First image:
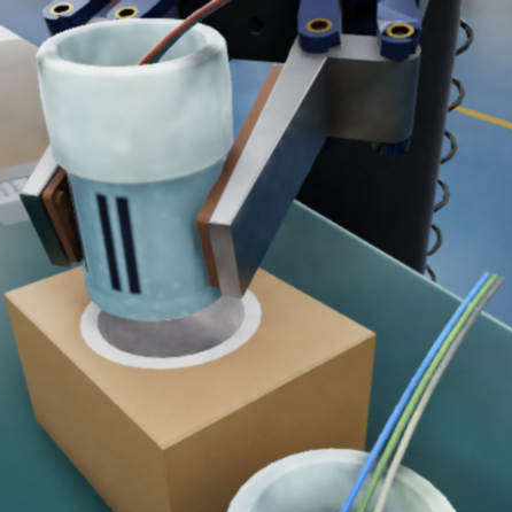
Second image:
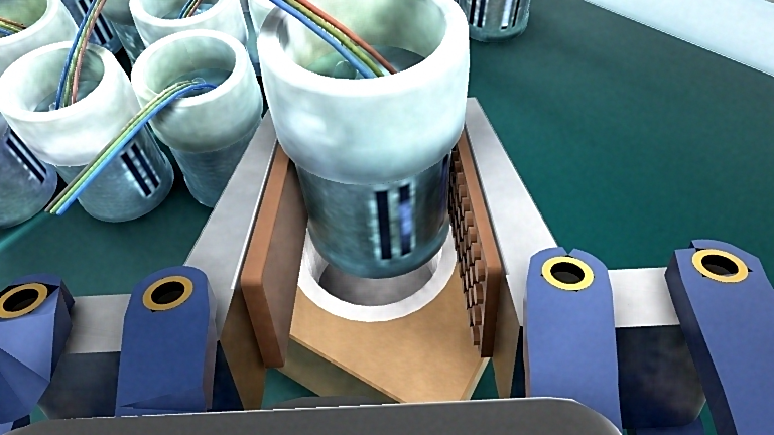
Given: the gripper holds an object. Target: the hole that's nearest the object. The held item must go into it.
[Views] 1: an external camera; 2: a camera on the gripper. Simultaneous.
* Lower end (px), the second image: [379, 219]
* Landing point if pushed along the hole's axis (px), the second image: [380, 241]
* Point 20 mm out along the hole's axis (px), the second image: [369, 196]

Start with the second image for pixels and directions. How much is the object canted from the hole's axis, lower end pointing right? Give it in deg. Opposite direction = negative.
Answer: 1
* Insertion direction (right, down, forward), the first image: [0.03, 0.83, 0.56]
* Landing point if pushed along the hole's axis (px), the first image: [163, 313]

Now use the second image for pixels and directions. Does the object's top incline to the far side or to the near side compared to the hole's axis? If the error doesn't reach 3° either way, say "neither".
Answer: Far side

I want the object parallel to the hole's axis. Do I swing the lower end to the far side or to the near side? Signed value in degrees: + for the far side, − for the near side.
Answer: 4
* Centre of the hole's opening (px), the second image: [373, 242]
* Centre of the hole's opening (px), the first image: [171, 314]
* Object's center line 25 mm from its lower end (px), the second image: [372, 144]
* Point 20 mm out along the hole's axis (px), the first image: [163, 238]
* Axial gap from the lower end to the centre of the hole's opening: 9.8 mm
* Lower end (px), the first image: [159, 278]
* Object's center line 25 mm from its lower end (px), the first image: [147, 178]

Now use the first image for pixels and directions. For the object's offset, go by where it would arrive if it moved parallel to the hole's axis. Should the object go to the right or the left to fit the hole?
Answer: It should go to the right.

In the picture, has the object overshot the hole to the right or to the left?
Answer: It has overshot to the left.

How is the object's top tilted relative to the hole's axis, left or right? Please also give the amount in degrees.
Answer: 1° left
